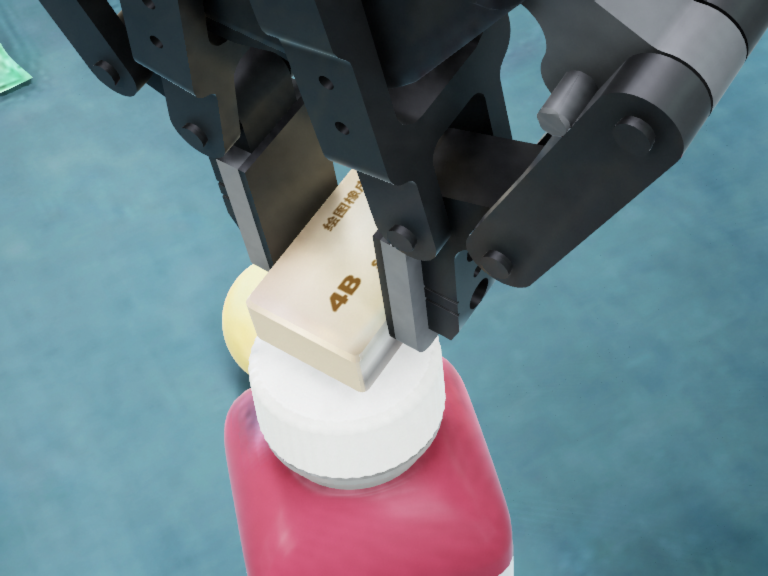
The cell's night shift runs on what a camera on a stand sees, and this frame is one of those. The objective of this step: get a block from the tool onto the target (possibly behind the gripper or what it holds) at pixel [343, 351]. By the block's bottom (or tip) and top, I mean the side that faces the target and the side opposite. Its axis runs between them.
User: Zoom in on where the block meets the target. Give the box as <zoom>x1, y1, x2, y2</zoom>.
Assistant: <zoom>110, 70, 560, 520</zoom>
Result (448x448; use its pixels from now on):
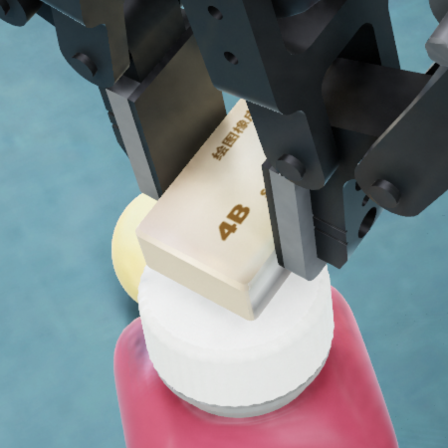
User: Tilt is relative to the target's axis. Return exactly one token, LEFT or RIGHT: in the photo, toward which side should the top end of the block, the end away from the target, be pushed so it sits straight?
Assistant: RIGHT
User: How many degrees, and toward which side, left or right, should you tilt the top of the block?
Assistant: 2.3 degrees, right
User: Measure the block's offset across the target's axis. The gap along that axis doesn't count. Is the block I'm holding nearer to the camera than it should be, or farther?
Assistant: It's farther than it should be.
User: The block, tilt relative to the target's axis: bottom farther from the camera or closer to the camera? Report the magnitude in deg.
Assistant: 11.2° farther
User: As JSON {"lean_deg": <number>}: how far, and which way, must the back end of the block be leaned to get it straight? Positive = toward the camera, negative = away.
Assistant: {"lean_deg": -11.2}
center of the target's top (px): (232, 280)
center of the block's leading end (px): (258, 212)
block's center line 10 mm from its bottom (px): (253, 185)
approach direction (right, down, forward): [0.07, 0.69, 0.72]
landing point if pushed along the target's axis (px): (263, 249)
